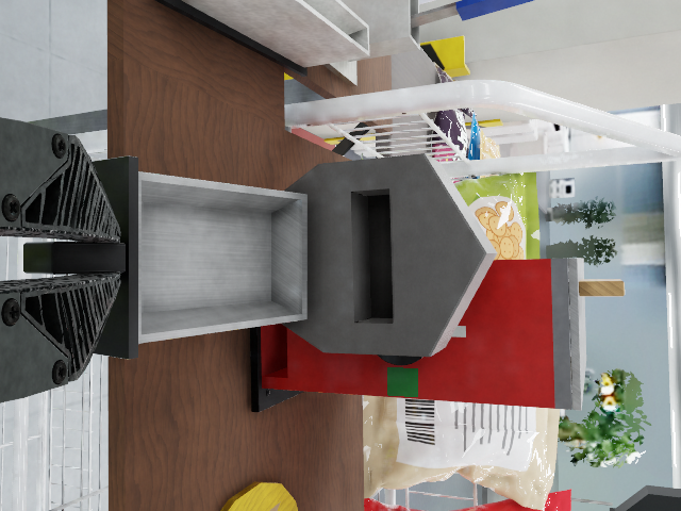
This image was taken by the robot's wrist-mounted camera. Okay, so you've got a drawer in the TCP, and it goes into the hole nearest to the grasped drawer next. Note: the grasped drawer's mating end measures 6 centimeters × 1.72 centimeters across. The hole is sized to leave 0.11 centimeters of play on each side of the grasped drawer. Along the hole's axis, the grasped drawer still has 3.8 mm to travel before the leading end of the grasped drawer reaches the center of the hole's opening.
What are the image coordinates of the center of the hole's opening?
(371, 256)

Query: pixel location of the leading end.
(293, 256)

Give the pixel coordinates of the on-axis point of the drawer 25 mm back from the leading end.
(258, 256)

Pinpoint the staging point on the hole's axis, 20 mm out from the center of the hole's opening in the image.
(355, 256)

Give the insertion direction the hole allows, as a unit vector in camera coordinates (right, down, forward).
[0.39, 0.00, 0.92]

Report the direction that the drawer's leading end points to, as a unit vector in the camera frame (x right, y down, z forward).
[0.57, 0.00, 0.82]

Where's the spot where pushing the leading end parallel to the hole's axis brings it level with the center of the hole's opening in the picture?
(297, 256)

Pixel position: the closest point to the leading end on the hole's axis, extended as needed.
(368, 256)

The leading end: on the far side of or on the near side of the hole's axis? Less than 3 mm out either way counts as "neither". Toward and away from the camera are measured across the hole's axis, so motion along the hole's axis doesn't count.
far side

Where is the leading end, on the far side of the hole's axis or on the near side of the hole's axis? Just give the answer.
far side

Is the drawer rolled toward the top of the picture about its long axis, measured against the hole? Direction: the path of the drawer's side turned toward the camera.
no

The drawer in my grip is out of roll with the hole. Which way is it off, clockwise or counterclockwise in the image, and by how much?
Clockwise, by 1.7°.

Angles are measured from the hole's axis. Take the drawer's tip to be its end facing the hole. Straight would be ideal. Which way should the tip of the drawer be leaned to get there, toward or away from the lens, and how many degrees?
Away from the lens, 11.7°

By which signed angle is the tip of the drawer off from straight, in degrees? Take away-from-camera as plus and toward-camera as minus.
-11.7°
